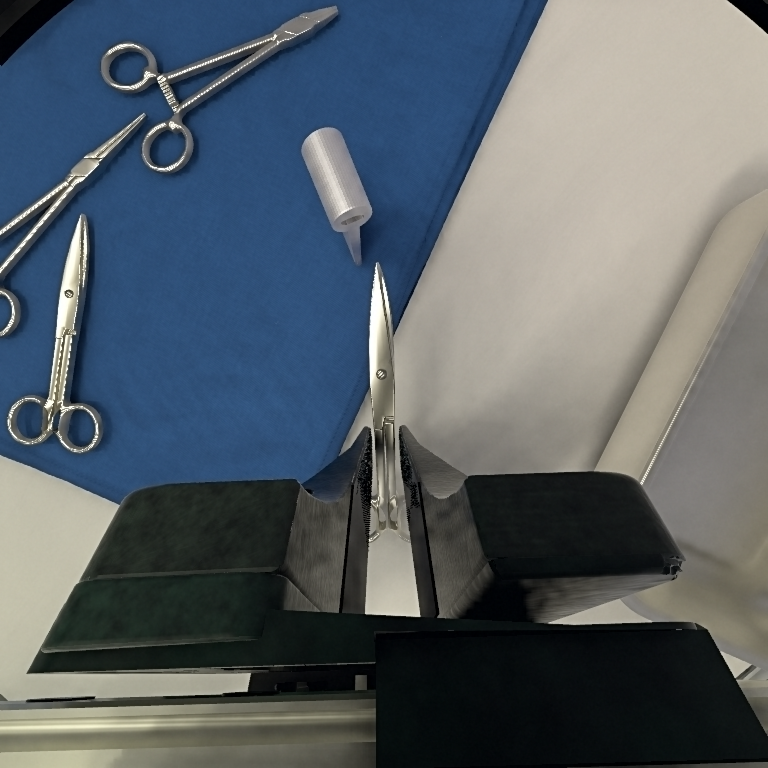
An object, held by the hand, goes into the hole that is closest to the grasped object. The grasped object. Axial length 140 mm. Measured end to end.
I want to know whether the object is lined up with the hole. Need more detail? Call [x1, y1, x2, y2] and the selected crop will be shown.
[290, 190, 470, 370]
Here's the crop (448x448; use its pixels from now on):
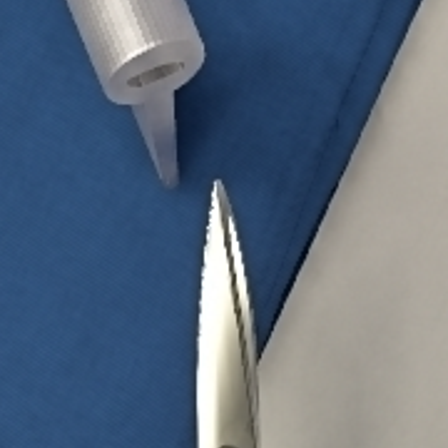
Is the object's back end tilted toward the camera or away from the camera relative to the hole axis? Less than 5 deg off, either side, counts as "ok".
away
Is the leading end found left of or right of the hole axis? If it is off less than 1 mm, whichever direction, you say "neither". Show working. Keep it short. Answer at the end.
Leading end at (217, 179), hole at (155, 74)
Gap along the axis ≈ 19.4 mm
Pushed straight in, it lands at (172, 67)
Its miss has a component of 18.1 px right
Scale that way ≈ 6.16 px/mm
Offset = 18.1 / 6.16 = 2.9 mm
=> right
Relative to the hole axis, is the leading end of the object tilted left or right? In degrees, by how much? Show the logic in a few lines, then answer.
Leading end at (217, 179)
30 mm back along its center line: (225, 361)
If it were straight, that would be at (286, 348)
The difference has a component of 62.2 px left
At about 5.86 px/mm, that's 62.2 / 5.86 = 10.6 mm
Its back end leans asin(10.6 / 30) = 21° that way, so its leading end points right
=> right, 21 deg
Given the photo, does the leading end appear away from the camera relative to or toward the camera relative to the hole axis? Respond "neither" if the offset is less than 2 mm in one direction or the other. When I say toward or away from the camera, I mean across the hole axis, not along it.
neither
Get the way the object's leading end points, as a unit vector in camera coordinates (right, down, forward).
[-0.04, -0.96, -0.27]
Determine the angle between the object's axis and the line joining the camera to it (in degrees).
85 deg
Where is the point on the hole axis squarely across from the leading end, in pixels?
(201, 186)
